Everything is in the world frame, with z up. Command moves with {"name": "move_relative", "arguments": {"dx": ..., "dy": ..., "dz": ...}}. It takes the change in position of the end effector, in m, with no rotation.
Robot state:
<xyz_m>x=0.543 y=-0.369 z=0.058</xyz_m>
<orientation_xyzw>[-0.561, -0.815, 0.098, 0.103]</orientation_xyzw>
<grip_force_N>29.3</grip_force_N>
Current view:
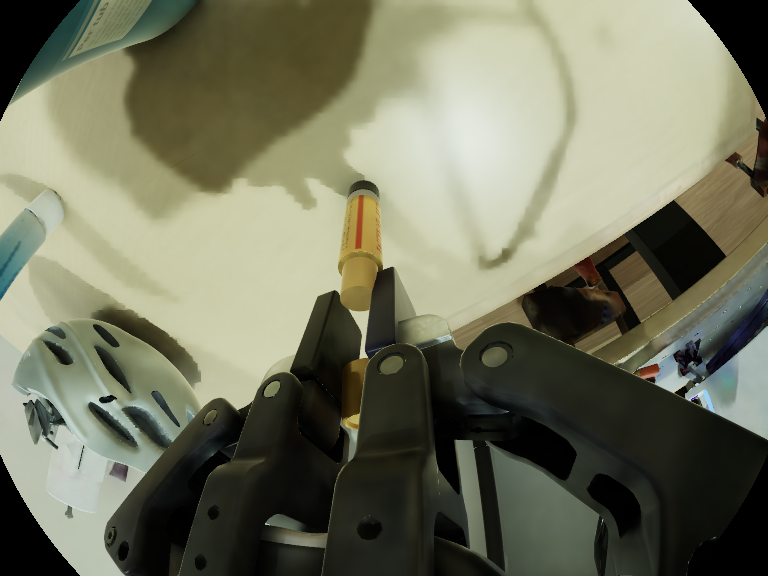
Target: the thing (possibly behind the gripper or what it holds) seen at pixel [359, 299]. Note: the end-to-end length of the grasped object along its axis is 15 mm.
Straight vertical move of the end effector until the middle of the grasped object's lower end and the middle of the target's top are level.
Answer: {"name": "move_relative", "arguments": {"dx": 0.000, "dy": 0.000, "dz": -0.020}}
